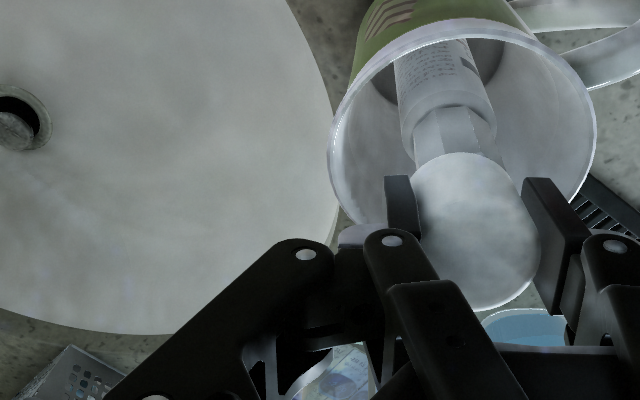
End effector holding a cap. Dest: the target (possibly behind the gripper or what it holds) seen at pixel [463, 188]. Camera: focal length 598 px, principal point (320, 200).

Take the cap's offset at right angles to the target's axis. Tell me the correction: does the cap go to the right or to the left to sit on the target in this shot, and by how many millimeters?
To the right, 3 millimeters
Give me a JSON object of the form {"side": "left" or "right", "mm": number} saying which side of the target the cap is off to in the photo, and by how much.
{"side": "left", "mm": 3}
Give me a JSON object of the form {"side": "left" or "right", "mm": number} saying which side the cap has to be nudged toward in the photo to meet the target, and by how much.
{"side": "right", "mm": 3}
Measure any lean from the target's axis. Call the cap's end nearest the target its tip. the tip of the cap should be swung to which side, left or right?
right
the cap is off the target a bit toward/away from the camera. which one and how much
toward, 5 mm
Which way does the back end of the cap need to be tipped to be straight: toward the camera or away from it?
The back end needs to be tipped away from the camera.
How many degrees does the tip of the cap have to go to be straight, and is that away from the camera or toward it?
12°, toward the camera
